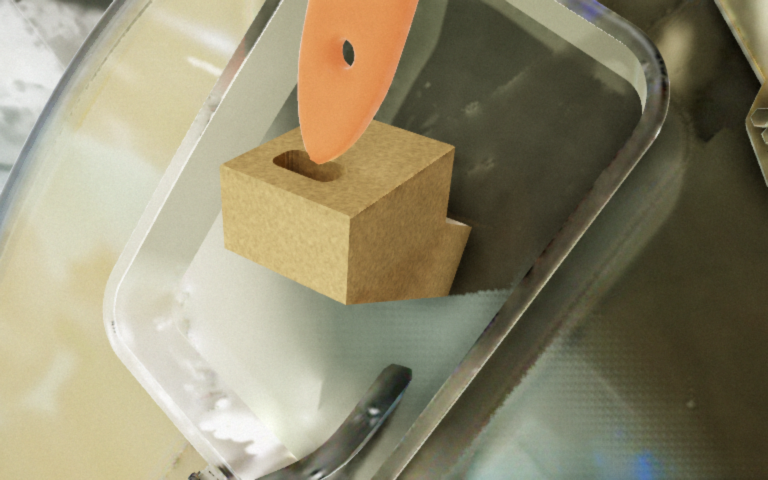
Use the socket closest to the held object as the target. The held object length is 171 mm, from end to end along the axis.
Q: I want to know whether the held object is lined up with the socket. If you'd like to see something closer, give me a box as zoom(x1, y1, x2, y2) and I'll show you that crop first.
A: zoom(200, 0, 460, 260)
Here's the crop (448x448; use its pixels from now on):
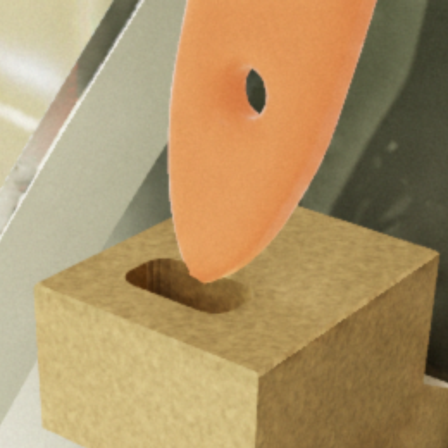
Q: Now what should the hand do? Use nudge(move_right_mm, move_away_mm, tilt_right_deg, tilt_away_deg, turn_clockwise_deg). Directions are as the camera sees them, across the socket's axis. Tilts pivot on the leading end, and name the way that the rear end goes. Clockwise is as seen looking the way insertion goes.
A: nudge(-2.5, 2.6, -12, -1, 0)
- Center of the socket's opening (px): (189,284)
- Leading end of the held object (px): (207,276)
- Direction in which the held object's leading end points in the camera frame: [-0.27, 0.83, 0.49]
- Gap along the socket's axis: 2.6 mm
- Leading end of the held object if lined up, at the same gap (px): (189,267)
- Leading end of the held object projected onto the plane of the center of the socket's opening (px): (207,294)
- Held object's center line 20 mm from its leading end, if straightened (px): (210,133)
